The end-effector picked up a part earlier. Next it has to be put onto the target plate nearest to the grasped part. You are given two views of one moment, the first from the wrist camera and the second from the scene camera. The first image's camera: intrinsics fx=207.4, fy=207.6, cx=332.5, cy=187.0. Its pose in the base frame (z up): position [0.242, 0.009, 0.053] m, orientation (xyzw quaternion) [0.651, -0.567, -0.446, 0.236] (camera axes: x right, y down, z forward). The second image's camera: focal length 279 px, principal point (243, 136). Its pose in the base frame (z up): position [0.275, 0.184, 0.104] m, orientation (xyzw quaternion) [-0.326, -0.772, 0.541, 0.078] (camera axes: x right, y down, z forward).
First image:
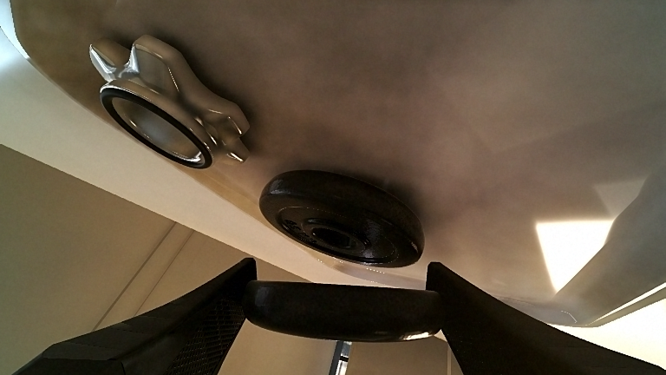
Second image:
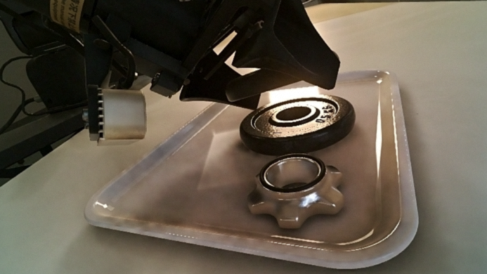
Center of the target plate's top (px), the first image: (332, 239)
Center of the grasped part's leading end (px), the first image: (341, 285)
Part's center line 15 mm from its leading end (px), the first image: (340, 319)
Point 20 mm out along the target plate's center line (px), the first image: (320, 276)
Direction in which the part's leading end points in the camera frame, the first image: [0.05, -0.90, 0.43]
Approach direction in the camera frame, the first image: [0.31, -0.81, 0.49]
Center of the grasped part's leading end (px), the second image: (283, 86)
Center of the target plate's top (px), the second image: (293, 112)
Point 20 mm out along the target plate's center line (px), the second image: (289, 89)
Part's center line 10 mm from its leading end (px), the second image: (279, 74)
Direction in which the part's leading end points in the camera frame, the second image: [0.29, 0.95, 0.14]
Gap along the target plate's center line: 20.5 mm
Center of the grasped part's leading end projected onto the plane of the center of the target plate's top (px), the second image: (287, 109)
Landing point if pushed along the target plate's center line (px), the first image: (351, 248)

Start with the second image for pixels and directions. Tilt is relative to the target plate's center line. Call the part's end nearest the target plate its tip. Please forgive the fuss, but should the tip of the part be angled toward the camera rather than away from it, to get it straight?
No

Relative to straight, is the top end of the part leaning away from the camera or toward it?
It leans 15.1 degrees away from the camera.

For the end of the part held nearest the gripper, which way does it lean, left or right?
left

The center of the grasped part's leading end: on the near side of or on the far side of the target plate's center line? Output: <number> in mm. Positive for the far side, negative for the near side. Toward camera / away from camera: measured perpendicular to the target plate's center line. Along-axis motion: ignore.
+11.2

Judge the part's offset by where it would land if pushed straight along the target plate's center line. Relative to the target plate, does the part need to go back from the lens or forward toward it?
Forward toward the lens, 11.2 mm.
